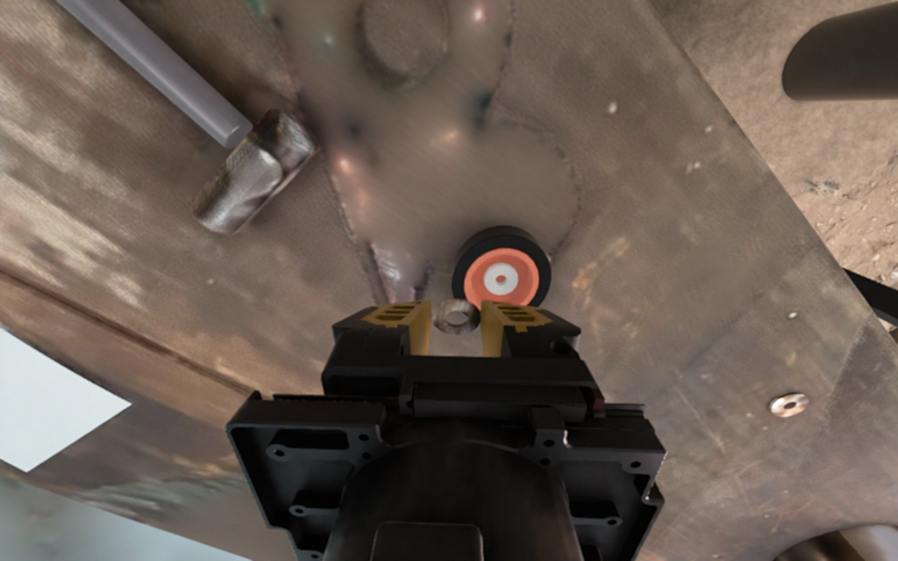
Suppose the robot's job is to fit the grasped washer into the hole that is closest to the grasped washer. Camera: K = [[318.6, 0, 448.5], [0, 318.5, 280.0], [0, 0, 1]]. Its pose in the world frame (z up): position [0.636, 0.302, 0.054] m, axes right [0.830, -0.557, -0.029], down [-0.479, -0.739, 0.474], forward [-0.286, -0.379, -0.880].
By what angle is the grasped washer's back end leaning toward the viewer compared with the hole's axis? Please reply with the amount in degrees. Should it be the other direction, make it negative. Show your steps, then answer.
If it were straight, the grasped washer would be seen about 35° from end-on
It's seen about 47° from end-on
Its back end leans 47 - 35 = 12° away from the viewer, so its leading end points toward the viewer
Answer: -12

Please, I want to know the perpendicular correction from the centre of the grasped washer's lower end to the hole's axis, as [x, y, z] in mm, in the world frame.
[20.7, -23.7, 0.0]

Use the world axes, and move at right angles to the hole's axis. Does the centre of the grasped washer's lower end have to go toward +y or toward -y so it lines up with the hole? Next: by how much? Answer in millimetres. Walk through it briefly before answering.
Move to the right ≈ 28.9 mm, along [0.90, -0.43, 0.00]
Move away from the viewer ≈ 12.5 mm, along [-0.43, -0.90, 0.00]
y: 28.9 × -0.43 + 12.5 × -0.9 = -23.7 mm
Answer: 23.7 mm -y

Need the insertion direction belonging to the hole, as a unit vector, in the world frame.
[0.00, 0.00, -1.00]

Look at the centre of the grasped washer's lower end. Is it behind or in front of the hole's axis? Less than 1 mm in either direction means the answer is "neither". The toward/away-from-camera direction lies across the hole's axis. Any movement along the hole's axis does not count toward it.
In front

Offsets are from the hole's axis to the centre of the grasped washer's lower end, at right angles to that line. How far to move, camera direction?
12.5 mm away from the camera.

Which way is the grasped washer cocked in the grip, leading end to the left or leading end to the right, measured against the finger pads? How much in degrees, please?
Unclear from this view: probably between 35° left and 26° right. A closer look or another angle would help.

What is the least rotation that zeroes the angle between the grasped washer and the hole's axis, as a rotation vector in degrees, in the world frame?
[-10, 7, 0]

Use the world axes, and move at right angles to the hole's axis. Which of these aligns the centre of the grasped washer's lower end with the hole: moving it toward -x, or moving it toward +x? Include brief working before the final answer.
Move to the right ≈ 28.9 mm, along [0.90, -0.43, 0.00]
Move away from the viewer ≈ 12.5 mm, along [-0.43, -0.90, 0.00]
x: 28.9 × 0.9 + 12.5 × -0.43 = 20.6 mm
Answer: +x

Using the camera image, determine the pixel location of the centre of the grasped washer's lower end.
x=456, y=316

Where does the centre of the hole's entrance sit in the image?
x=501, y=284

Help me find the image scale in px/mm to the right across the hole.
1.5

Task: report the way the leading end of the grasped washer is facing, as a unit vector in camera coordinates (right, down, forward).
[0.03, -0.65, 0.76]

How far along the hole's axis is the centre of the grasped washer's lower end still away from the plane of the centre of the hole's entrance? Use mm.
50.5 mm

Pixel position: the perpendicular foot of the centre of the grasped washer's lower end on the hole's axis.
x=512, y=329

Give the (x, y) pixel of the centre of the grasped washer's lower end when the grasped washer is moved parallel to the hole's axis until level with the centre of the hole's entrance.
x=457, y=273
